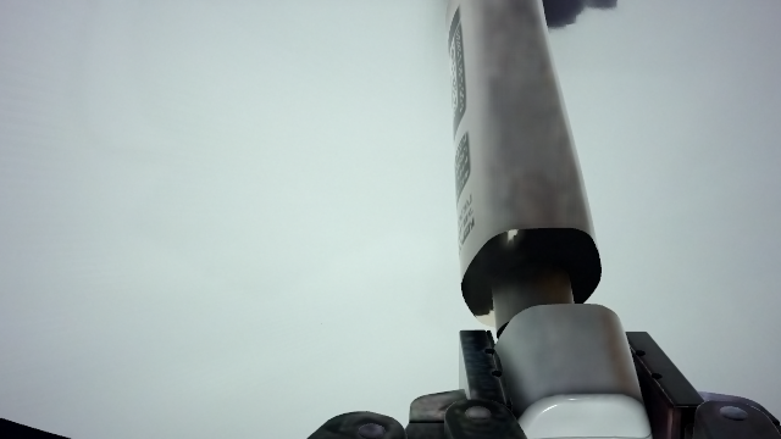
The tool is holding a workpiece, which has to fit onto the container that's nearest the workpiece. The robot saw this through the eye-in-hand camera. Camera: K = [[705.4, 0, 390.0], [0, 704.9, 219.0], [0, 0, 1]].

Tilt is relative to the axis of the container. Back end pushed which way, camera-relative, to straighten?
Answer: Away from the camera.

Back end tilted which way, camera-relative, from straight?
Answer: Toward the camera.

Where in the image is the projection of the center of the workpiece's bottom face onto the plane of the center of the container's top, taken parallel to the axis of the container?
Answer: (551, 343)

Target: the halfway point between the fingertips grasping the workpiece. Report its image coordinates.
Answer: (549, 372)

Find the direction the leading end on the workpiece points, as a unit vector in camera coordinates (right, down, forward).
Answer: [0.01, -0.62, 0.78]

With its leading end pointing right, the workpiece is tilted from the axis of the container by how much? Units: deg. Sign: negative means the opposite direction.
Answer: -3

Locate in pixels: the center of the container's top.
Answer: (537, 333)

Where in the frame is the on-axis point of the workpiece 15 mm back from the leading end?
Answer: (569, 434)

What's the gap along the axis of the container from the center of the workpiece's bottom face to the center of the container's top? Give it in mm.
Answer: 8 mm

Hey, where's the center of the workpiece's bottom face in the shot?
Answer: (556, 376)

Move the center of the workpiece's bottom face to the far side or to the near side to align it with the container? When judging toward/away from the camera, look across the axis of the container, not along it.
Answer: near side

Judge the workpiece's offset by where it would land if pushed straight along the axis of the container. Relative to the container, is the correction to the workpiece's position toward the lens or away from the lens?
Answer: Toward the lens

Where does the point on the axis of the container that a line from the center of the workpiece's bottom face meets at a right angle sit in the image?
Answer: (542, 366)
